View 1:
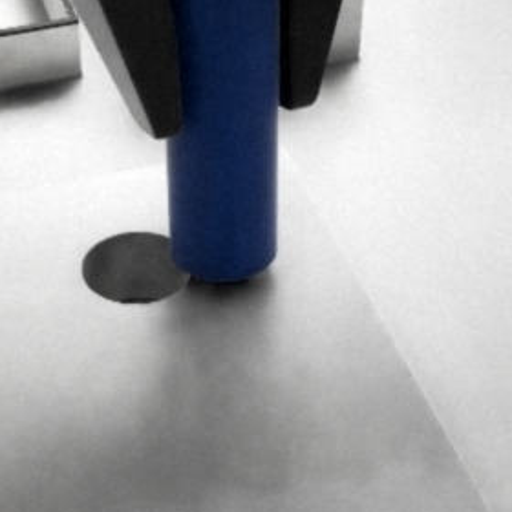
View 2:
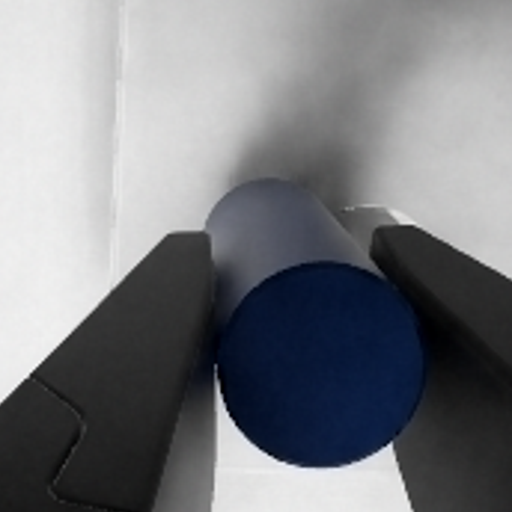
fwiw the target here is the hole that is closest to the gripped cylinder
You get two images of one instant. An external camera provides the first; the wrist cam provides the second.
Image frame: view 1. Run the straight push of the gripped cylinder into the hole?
No. Swing the gripped cylinder's rear end 4° nearer to the camera, pivoting on its leading end. Move the gripped cylinder 13.2 mm to the left. Then guide it straight in.
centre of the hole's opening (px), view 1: (136, 266)
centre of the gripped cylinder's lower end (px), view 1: (223, 251)
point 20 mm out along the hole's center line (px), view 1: (132, 161)
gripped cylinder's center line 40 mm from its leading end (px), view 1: (219, 10)
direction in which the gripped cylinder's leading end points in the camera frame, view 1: [0.08, 0.78, 0.63]
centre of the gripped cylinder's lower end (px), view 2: (268, 244)
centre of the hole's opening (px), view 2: (368, 274)
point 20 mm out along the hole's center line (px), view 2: (402, 300)
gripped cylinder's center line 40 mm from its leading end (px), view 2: (308, 334)
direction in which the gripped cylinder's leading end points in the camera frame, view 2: [-0.06, -0.05, 1.00]
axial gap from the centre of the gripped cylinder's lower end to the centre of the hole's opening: 2.9 mm
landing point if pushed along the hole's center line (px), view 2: (266, 242)
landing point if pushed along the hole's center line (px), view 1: (223, 266)
